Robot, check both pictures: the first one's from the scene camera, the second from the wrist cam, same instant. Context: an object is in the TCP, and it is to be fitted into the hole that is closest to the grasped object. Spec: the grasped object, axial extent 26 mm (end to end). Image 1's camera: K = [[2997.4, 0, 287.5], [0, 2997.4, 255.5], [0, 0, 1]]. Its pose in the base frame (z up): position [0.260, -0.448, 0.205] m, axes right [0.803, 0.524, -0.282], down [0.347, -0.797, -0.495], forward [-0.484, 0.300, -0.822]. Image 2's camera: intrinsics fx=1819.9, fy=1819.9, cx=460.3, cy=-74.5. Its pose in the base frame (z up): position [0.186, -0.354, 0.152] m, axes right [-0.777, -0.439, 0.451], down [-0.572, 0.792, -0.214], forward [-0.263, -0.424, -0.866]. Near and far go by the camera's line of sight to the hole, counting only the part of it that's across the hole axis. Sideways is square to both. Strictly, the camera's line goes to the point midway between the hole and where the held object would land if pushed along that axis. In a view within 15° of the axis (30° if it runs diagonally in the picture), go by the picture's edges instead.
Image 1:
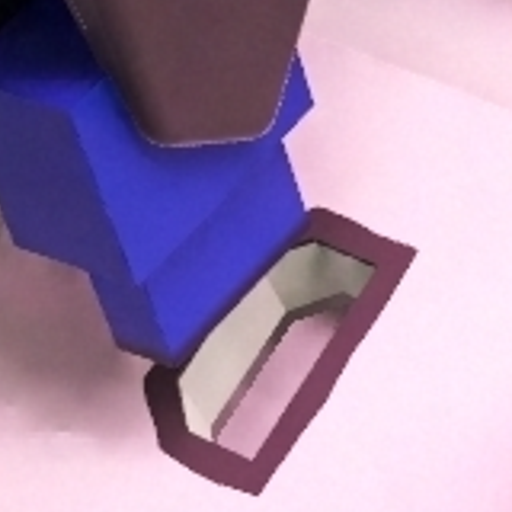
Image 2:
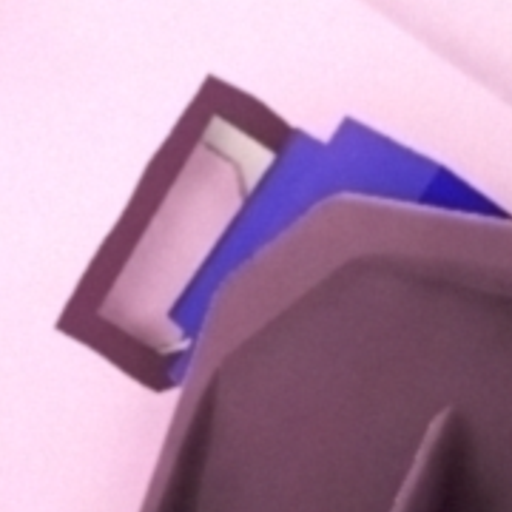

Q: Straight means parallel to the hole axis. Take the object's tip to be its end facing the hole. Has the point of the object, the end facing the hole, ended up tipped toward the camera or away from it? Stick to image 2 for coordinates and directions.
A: Away from it
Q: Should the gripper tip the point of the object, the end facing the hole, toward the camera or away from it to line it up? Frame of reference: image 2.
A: Toward the camera
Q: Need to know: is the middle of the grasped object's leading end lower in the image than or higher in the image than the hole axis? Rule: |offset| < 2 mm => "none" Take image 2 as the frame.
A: none
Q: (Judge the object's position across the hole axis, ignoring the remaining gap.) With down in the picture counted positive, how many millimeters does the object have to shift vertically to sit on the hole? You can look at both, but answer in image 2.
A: -1 mm
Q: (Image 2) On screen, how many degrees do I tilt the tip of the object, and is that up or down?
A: 18°, down
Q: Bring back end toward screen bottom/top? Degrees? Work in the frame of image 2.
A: Toward screen top, 18°
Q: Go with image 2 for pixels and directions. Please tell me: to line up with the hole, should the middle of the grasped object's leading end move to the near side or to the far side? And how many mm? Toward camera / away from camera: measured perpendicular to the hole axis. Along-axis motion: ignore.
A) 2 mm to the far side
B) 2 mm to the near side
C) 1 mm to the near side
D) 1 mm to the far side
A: B
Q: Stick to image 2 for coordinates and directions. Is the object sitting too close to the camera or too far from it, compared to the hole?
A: Too far
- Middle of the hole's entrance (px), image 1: (264, 338)
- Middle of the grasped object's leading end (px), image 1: (205, 283)
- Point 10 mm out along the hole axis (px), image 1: (225, 274)
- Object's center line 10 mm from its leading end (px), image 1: (168, 181)
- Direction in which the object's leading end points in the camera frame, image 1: [0.25, 0.74, 0.63]
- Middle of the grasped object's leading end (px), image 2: (271, 246)
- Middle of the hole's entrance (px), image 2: (208, 242)
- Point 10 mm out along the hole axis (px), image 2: (253, 233)
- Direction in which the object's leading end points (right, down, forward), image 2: [-0.43, -0.10, 0.90]
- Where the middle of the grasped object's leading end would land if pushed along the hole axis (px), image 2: (235, 252)
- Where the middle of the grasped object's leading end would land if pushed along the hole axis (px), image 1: (236, 333)
